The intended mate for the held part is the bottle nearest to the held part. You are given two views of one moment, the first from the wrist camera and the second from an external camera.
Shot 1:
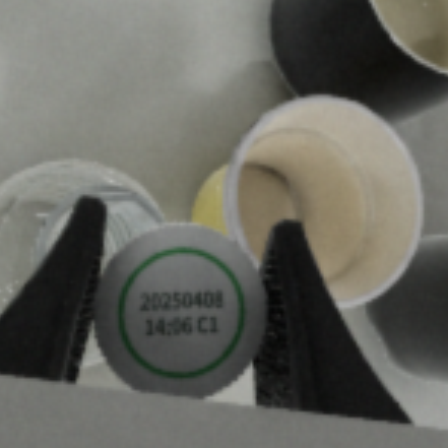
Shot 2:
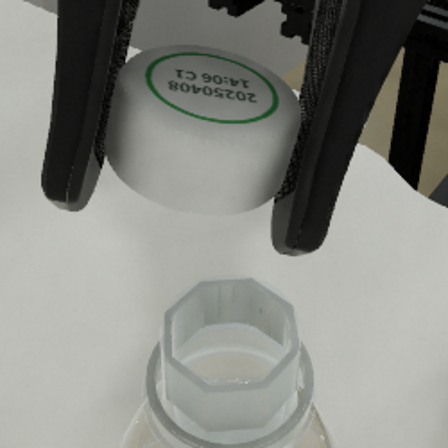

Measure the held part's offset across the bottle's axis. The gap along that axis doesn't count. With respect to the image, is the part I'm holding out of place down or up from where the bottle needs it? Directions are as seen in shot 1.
down

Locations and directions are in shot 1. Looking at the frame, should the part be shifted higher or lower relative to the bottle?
Higher

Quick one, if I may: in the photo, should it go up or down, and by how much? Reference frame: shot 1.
Up, 12 mm

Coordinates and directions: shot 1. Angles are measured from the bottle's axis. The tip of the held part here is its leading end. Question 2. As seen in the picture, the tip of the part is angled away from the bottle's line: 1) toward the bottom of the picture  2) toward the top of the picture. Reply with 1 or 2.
2

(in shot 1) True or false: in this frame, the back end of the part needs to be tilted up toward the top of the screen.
True

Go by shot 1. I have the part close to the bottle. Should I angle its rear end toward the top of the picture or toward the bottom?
Top

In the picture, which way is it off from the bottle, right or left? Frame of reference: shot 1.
right

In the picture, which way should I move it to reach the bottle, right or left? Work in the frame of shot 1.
left

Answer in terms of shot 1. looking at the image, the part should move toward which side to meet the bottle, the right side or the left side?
the left side

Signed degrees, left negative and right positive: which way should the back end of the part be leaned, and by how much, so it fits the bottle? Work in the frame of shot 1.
+12°
